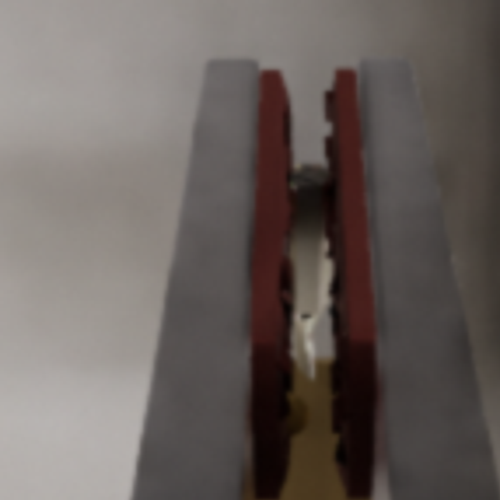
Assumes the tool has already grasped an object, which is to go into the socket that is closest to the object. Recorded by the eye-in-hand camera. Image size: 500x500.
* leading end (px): (304, 370)
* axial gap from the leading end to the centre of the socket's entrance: 5.4 mm
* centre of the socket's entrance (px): (286, 416)
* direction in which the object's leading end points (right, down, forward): [-0.01, 0.86, 0.51]
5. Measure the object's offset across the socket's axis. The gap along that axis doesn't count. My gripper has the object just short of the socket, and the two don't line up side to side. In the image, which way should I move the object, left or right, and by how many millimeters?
Left, 2.5 mm
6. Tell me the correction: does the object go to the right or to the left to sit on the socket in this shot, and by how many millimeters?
To the left, 2.5 millimeters
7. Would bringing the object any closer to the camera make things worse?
No
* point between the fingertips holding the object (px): (308, 137)
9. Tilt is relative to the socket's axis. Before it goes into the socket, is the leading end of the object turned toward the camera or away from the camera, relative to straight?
toward
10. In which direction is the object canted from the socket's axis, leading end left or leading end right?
left
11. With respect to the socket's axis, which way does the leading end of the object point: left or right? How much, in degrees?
5.7° left
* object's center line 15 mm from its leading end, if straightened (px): (295, 284)
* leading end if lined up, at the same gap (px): (283, 388)
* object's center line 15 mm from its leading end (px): (307, 260)
